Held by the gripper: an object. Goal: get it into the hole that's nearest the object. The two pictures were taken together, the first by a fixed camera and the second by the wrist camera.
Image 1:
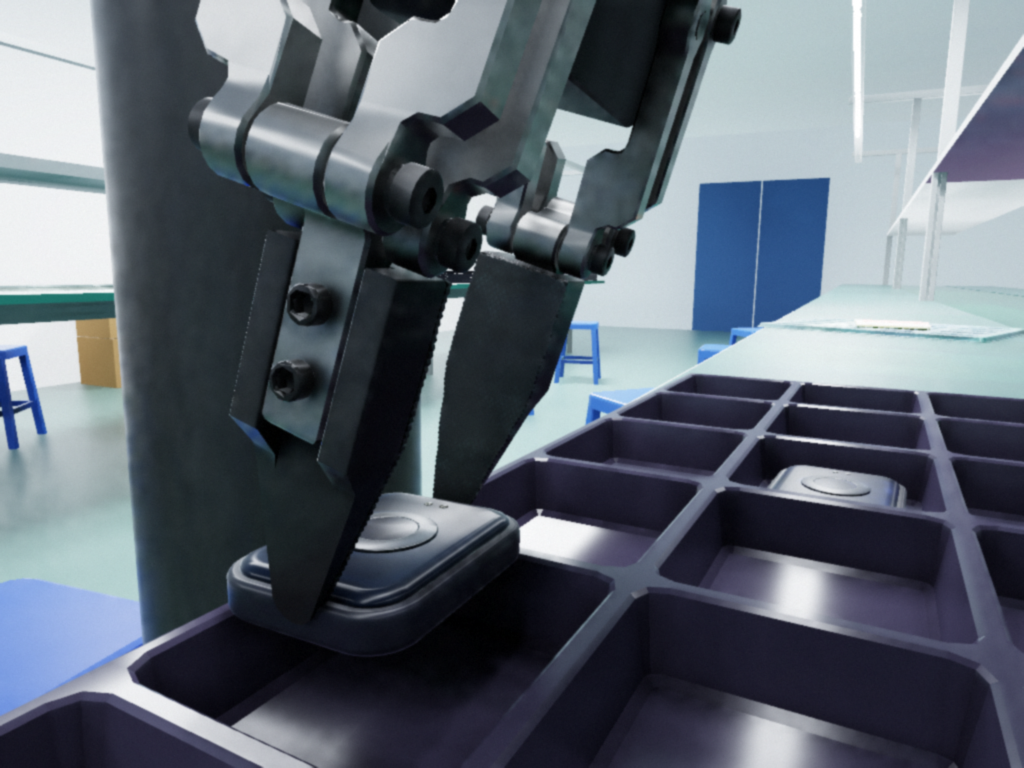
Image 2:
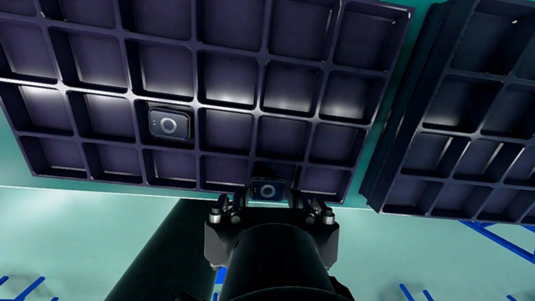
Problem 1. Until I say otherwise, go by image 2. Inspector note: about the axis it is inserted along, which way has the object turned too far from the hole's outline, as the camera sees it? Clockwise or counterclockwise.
counterclockwise
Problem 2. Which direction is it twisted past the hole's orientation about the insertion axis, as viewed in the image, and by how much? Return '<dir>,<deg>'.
counterclockwise,2
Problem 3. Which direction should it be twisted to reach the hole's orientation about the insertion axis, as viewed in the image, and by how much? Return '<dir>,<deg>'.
clockwise,2
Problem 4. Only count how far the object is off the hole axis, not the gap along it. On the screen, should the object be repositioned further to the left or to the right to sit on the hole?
It should be repositioned further to the right.
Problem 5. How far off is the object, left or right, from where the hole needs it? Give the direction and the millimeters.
12.1 mm left
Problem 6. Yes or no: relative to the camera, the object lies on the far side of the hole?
Yes
